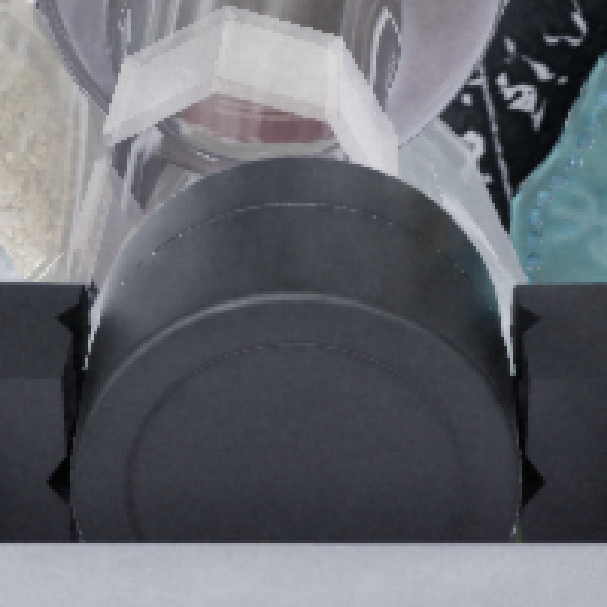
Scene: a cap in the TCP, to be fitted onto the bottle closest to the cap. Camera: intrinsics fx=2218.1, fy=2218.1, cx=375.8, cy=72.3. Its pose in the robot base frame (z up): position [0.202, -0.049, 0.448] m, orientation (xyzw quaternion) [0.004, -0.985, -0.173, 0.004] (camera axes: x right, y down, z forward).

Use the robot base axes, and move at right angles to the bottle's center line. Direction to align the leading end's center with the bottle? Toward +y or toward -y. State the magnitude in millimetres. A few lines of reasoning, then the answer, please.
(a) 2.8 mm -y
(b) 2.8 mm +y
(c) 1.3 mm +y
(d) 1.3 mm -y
Move to the right ≈ -6.4 mm, along [-1.00, 0.09, 0.00]
Move away from the viewer ≈ -2.2 mm, along [0.09, 1.00, 0.00]
y: -6.4 × 0.09 + -2.2 × 1.0 = -2.8 mm
Final answer: a
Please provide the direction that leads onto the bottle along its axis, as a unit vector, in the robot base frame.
[0.00, 0.00, -1.00]
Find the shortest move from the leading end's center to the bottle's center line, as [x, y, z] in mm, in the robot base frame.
[6.2, -2.8, 0.0]
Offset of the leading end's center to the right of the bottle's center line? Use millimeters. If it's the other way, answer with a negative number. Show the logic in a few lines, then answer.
Leading end at [301, 332], bottle at [235, 230]
Gap along the axis ≈ 14.4 mm
Pushed straight on, it lands at [305, 259]
Its miss has a component of 72.3 px to the right
Scale that way ≈ 11.24 px/mm
Offset = 72.3 / 11.24 = 6.4 mm
Final answer: 6.4
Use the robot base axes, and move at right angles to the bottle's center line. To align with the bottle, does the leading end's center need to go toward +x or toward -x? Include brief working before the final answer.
Move to the right ≈ -6.4 mm, along [-1.00, 0.09, 0.00]
Move away from the viewer ≈ -2.2 mm, along [0.09, 1.00, 0.00]
x: -6.4 × -1.0 + -2.2 × 0.09 = 6.2 mm
Final answer: +x
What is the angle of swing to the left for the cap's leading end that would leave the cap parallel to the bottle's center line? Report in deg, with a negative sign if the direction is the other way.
-1
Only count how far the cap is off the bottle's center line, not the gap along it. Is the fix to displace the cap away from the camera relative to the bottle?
No
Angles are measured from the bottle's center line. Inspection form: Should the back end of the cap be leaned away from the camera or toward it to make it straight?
The back end should be leaned 4° toward the camera.
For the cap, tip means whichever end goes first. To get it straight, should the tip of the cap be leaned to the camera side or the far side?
Lean it 4° to the far side.
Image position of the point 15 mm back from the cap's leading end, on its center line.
[298, 431]
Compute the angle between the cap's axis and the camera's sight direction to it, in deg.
30 degrees
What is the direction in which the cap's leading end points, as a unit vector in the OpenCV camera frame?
[-0.02, -0.40, 0.92]
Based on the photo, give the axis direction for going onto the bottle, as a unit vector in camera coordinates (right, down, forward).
[-0.01, -0.34, 0.94]
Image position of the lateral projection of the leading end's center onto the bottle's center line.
[225, 302]
